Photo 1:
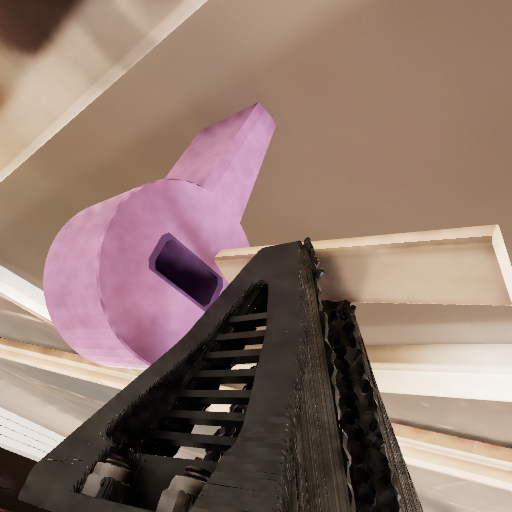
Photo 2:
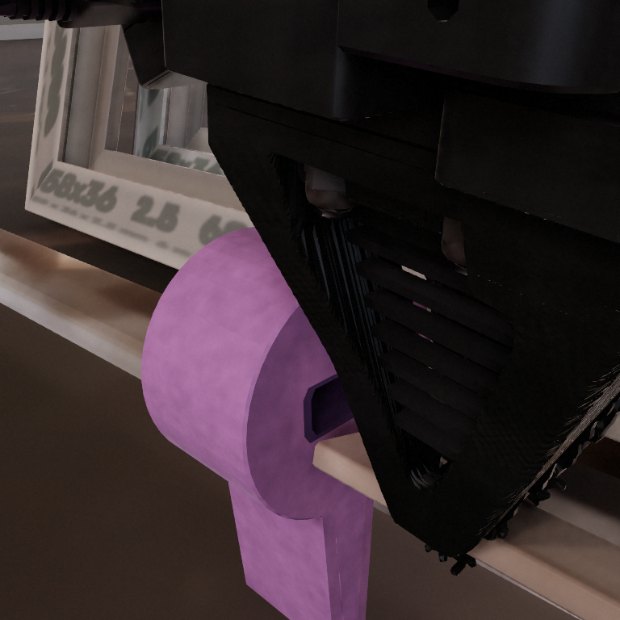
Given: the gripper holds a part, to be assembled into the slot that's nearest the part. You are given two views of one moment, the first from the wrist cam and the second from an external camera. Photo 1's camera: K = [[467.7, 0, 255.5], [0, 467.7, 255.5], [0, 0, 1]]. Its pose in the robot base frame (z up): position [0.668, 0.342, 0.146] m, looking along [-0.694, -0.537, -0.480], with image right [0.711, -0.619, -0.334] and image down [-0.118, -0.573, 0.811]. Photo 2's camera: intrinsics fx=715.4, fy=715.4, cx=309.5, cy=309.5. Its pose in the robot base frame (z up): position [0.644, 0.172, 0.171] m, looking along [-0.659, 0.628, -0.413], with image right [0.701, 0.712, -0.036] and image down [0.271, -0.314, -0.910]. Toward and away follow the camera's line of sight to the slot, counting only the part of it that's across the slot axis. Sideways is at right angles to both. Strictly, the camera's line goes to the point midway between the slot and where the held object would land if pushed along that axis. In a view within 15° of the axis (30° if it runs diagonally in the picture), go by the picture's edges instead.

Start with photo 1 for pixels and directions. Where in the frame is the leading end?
(232, 275)
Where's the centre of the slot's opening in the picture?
(188, 273)
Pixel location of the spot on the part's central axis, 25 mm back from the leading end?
(292, 273)
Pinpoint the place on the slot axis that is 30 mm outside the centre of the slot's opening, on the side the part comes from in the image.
(255, 263)
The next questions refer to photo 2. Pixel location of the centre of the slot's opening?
(349, 393)
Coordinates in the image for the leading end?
(345, 447)
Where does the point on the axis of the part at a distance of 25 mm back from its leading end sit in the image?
(440, 497)
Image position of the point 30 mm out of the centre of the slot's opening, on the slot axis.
(463, 447)
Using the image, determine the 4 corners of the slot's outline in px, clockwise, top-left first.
(310, 391), (384, 352), (384, 395), (312, 437)
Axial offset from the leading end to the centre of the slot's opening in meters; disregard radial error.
0.0080 m
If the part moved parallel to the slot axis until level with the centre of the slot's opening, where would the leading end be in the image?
(318, 432)
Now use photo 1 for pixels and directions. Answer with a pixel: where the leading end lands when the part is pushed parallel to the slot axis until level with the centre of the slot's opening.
(216, 277)
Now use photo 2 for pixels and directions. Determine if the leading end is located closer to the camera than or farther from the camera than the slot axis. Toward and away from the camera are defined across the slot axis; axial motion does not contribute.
closer
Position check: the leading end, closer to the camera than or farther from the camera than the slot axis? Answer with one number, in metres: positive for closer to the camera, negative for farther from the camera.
+0.0041
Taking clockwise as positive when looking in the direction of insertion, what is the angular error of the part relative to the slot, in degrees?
15°
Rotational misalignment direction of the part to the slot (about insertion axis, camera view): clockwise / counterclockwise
clockwise
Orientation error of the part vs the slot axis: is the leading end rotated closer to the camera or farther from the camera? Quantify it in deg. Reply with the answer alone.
4° farther
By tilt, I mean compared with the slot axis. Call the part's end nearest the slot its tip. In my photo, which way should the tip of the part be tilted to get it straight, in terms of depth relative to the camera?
Toward the camera
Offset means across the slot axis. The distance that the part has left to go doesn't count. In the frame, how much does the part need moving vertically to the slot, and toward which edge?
10.8 mm, toward the top edge
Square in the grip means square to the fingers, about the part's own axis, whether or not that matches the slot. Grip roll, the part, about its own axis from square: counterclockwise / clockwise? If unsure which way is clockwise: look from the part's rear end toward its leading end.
clockwise
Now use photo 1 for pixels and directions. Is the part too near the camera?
No
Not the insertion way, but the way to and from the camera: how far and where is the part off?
11.2 mm too far from the camera
